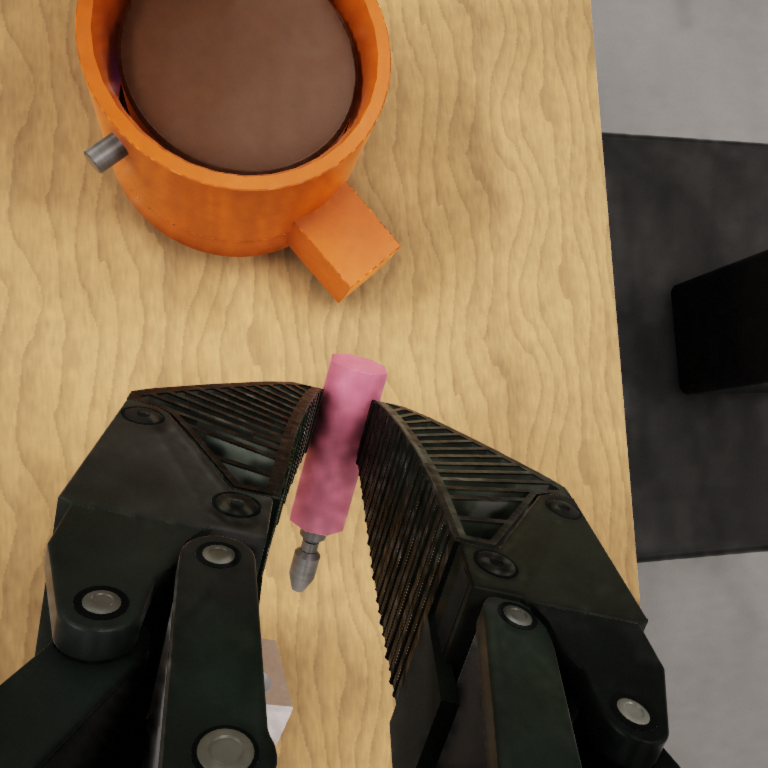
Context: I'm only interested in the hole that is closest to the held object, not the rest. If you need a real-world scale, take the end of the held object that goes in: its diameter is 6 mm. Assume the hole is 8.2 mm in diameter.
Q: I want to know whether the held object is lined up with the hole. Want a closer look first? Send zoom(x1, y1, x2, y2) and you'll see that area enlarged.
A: zoom(80, 390, 430, 740)
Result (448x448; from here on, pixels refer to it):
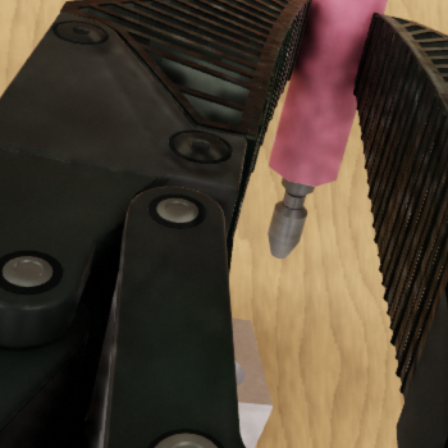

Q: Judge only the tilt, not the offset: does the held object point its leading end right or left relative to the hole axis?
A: Right

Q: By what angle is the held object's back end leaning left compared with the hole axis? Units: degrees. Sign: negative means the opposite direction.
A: 7

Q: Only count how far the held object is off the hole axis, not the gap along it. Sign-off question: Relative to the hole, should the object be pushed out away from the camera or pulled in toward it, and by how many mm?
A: Out away from the camera, 2.3 mm

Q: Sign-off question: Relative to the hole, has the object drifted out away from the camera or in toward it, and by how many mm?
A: In toward the camera, 2.3 mm

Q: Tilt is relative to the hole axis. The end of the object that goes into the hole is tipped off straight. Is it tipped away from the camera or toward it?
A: away
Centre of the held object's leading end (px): [278, 254]
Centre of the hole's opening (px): [224, 371]
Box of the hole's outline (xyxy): [203, 355, 245, 387]
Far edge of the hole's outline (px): [230, 358]
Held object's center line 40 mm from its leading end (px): [333, 54]
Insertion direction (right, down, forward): [-0.39, 0.89, 0.23]
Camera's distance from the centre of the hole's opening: 19.3 cm
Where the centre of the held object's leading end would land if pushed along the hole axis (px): [224, 380]
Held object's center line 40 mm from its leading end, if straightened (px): [362, 61]
